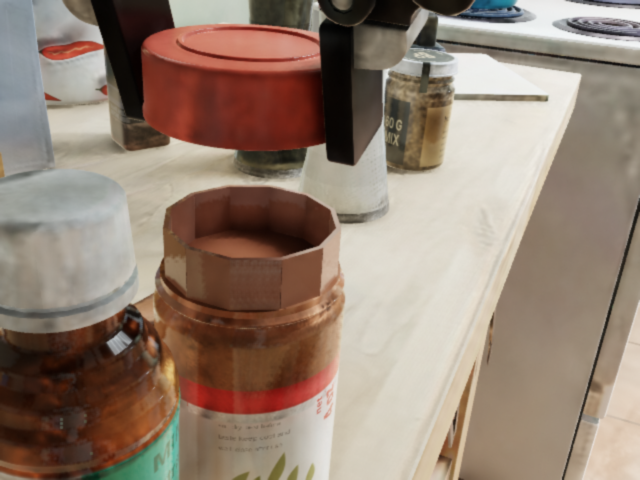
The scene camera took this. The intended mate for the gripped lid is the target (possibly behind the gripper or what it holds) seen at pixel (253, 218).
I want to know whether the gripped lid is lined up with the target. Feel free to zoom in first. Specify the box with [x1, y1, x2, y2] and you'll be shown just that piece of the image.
[100, 0, 410, 310]
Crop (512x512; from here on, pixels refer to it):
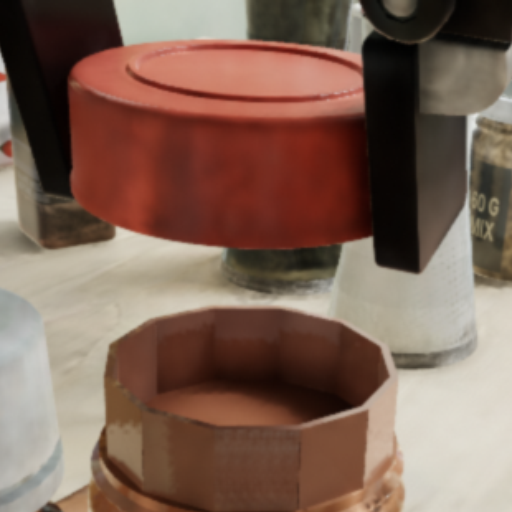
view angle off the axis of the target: 65°
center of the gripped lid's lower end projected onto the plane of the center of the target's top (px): (247, 346)
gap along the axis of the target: 0.0280 m
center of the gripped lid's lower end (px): (248, 189)
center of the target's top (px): (253, 360)
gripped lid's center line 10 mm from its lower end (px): (250, 128)
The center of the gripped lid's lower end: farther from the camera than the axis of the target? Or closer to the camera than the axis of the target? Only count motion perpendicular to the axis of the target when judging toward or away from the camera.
farther
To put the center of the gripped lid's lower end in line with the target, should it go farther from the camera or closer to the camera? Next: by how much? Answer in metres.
0.0054 m closer
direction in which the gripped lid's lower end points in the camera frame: [-0.07, 0.88, 0.46]
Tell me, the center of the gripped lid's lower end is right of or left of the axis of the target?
left
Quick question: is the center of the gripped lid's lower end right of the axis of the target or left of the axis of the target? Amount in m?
0.0011 m left
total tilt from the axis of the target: 1°
